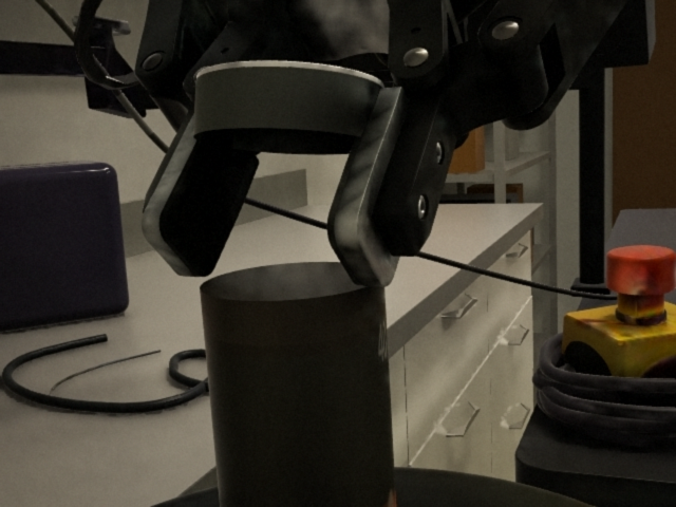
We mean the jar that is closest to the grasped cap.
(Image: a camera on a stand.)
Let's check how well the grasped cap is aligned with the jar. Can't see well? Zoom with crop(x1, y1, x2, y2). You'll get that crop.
crop(80, 0, 460, 380)
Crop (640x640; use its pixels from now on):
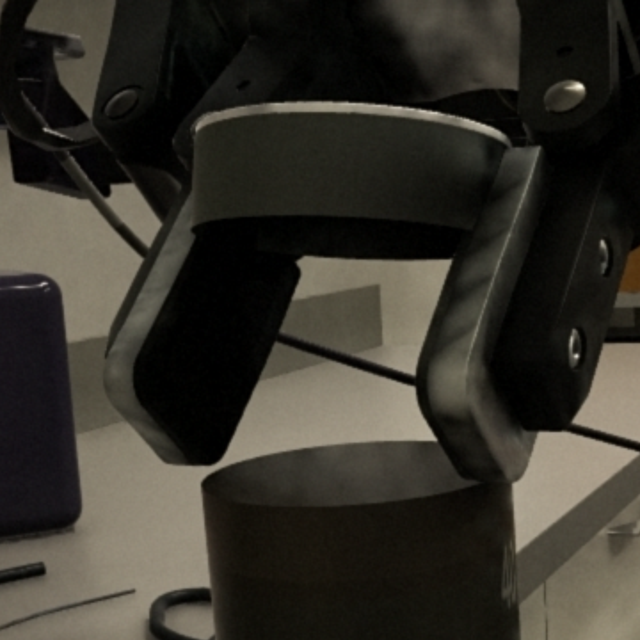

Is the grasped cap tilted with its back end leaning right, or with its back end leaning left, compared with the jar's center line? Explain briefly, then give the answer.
Lower end at [350, 240]
10 mm back along its center line: [353, 162]
If it were straight, that would be at [345, 161]
The difference has a component of 8.0 px right
At about 7.84 px/mm, that's 8.0 / 7.84 = 1.0 mm
Its back end leans asin(1.0 / 10) = 6° that way, so its lower end points left
Final answer: right

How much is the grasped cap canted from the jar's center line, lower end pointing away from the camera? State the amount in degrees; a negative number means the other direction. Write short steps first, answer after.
If it were straight, the grasped cap would be seen about 88° from end-on
It's seen about 98° from end-on
Its back end leans 98 - 88 = 10° away from the camera, so its lower end points toward the camera
Final answer: -10
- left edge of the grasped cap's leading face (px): [191, 232]
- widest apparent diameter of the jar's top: 312 px
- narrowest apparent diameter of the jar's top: 60 px
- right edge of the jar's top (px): [511, 458]
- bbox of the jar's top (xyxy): [200, 440, 511, 503]
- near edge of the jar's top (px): [358, 502]
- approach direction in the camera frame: [0.05, 0.98, 0.17]
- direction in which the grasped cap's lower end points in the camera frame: [-0.04, 1.00, 0.00]
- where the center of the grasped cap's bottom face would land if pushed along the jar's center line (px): [364, 464]
